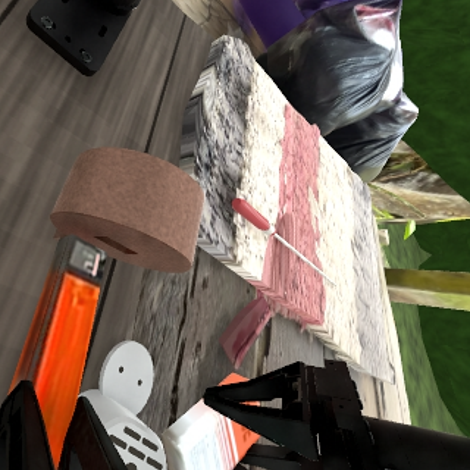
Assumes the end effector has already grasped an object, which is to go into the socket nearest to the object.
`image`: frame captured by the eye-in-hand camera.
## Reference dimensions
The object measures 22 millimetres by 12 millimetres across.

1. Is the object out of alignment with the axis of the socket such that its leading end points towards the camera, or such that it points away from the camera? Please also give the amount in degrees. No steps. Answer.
Away, 12 deg

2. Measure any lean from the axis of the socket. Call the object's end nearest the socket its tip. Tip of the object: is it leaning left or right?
Left.

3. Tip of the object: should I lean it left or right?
Right.

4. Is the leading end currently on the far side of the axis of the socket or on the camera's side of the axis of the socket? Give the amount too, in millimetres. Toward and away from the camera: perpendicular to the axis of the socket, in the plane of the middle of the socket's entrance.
Unclear from this view: probably between 17.0 mm to the camera's side and 3.0 mm to the camera's side. A closer look or another angle would help.
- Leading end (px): (83, 245)
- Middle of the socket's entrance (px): (116, 245)
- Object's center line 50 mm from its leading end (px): (51, 366)
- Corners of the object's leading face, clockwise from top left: (59, 238), (72, 233), (107, 252), (92, 256)
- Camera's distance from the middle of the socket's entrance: 15.1 cm

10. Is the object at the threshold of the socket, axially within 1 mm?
No
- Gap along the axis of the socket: 7.0 mm
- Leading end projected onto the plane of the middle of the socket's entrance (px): (88, 232)
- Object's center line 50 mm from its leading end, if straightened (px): (40, 360)
